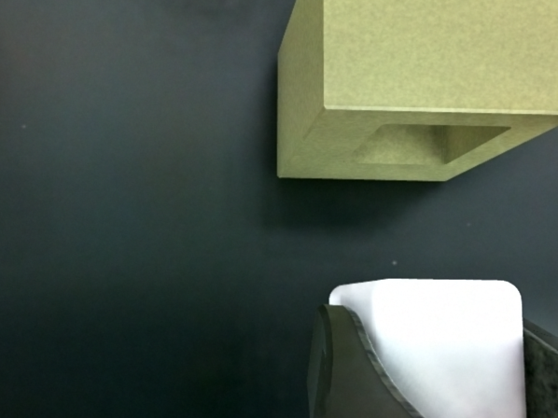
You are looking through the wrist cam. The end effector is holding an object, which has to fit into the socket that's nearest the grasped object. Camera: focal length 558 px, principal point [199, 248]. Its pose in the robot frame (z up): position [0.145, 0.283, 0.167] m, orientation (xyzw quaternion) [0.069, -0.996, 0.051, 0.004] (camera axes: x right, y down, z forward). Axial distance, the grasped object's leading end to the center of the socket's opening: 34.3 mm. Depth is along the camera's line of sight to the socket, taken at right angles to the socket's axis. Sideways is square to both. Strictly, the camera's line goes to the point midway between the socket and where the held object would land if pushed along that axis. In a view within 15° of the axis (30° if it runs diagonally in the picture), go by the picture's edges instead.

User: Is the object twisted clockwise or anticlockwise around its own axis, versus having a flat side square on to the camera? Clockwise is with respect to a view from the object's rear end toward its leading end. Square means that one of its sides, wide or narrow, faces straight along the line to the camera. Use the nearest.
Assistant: Clockwise

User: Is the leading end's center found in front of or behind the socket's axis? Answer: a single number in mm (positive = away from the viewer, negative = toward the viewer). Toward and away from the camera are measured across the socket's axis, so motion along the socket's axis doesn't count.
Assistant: -23.1

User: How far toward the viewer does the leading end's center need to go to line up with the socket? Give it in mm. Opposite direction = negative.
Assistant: -23.1

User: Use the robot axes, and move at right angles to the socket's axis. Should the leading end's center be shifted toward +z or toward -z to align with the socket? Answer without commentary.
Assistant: -z

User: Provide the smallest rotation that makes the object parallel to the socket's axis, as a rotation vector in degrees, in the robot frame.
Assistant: [0, 0, 0]

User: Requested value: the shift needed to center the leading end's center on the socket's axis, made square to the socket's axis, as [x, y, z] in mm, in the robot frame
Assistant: [-10.1, -1.2, -20.8]

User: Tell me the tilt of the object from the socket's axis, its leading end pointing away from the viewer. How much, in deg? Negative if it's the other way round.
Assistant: 0

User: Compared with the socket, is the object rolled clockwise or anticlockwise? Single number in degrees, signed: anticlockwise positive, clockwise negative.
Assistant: -1
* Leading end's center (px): [412, 283]
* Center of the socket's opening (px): [417, 146]
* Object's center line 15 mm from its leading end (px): [414, 358]
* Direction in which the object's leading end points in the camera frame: [0.01, -0.99, 0.10]
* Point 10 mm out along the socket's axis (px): [418, 187]
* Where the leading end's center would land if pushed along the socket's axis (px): [409, 117]
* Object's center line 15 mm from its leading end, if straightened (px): [414, 358]
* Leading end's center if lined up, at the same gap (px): [420, 287]
